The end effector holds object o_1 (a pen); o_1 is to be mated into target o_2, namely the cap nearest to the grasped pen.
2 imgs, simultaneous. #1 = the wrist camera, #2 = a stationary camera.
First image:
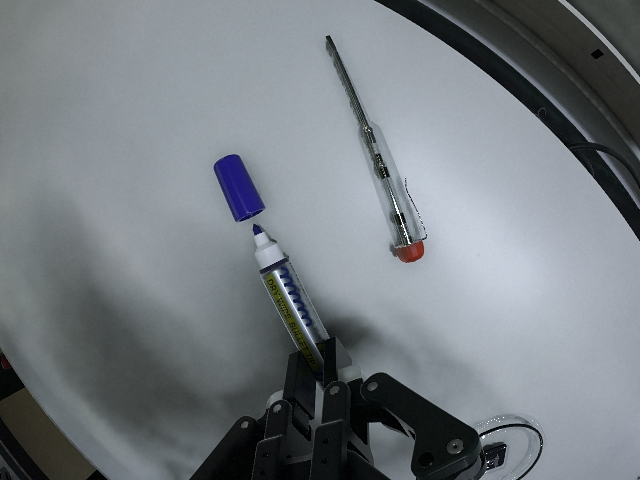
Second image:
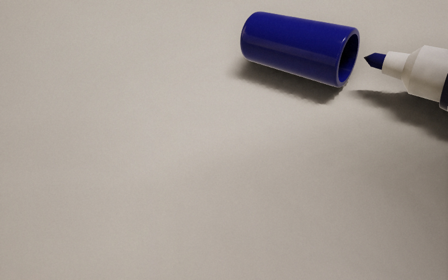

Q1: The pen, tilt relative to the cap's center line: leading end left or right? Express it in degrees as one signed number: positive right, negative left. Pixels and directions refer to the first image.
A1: 0
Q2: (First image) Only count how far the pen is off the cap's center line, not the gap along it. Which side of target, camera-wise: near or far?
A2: Near.
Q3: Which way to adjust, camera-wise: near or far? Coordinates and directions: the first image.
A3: Far.
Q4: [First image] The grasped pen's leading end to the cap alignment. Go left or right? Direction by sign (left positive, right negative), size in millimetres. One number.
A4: -1
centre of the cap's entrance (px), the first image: (251, 215)
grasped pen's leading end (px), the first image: (253, 223)
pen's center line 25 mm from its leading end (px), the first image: (272, 263)
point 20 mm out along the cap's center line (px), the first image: (266, 247)
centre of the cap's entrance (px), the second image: (348, 58)
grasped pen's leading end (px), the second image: (363, 57)
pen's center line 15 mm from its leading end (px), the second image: (413, 69)
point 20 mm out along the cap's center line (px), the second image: (413, 73)
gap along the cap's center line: 5 mm
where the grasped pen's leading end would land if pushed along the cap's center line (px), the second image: (348, 54)
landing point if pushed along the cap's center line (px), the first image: (250, 215)
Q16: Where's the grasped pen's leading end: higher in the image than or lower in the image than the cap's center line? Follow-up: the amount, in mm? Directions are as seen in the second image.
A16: 1 mm higher
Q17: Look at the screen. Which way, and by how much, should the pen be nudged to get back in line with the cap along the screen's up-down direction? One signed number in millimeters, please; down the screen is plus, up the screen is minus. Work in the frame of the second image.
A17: +1 mm
